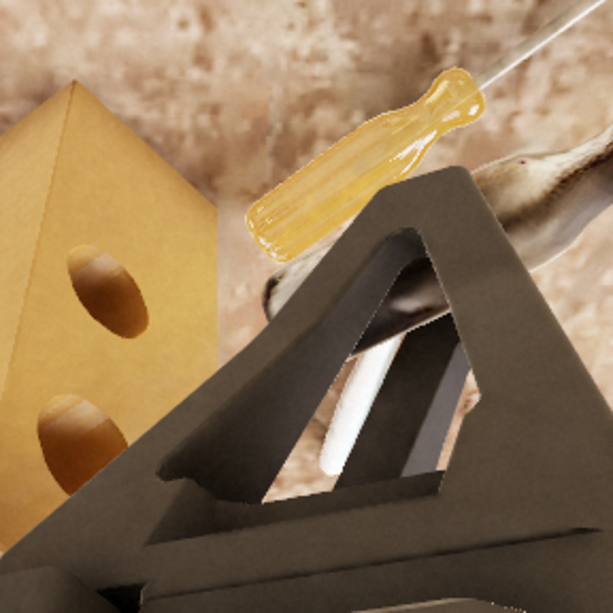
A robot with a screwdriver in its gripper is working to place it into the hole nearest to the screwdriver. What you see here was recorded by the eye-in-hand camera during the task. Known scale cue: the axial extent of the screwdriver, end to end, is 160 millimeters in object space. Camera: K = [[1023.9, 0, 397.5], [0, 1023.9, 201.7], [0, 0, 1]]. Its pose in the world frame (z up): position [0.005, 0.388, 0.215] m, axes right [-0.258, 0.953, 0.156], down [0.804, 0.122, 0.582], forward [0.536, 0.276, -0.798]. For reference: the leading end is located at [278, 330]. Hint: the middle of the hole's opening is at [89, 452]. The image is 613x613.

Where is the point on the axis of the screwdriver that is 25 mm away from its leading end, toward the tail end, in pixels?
[419, 260]
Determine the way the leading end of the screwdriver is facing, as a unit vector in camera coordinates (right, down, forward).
[-0.88, 0.45, 0.16]
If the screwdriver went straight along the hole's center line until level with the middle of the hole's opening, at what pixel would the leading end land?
[108, 441]
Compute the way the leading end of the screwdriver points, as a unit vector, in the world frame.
[0.68, -0.74, 0.00]
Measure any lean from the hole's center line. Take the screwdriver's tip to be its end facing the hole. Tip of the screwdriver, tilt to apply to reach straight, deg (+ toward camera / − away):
-5°
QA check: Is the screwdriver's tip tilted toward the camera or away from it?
The tip is tilted 5° toward the camera.
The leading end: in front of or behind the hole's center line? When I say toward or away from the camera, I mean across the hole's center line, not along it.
Behind
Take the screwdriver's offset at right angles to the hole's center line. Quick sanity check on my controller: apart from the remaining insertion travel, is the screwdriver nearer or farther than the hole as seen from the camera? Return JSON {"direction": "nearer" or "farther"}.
{"direction": "farther"}
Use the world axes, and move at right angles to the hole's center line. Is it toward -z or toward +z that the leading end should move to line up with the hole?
+z
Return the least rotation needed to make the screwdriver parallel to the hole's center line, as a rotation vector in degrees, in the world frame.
[0, 0, 8]
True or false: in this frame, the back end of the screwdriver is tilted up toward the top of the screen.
False
